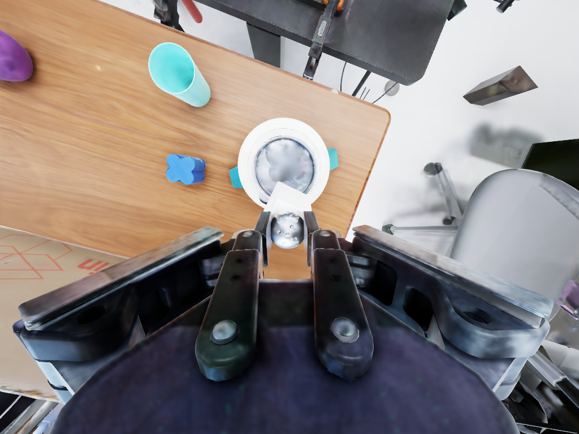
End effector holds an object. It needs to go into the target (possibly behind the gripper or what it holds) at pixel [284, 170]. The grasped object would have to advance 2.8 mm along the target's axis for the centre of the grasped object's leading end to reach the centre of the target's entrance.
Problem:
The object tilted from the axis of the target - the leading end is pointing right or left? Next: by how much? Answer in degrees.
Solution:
Right, 1.2°

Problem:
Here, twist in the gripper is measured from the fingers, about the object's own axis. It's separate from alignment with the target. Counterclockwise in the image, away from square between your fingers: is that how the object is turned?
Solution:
No

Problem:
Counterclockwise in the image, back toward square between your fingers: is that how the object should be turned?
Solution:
Yes

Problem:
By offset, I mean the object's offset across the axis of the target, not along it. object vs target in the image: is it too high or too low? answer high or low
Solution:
low

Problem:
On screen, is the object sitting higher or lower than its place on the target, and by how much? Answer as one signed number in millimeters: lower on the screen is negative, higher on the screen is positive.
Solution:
-32.8 mm

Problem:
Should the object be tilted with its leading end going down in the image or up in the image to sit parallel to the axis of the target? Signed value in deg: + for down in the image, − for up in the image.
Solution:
6.7

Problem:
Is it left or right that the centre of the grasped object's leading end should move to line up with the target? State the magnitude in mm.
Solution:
Left, 1.4 mm

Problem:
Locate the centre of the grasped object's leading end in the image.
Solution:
(286, 203)

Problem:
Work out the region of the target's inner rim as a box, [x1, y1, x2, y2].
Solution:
[255, 139, 313, 199]

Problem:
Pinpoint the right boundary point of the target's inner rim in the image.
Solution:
(314, 170)

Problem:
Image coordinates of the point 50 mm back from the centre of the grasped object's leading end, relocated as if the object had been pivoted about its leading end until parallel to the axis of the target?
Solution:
(288, 214)

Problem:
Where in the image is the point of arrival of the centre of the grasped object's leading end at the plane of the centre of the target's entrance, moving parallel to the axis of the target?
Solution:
(286, 203)
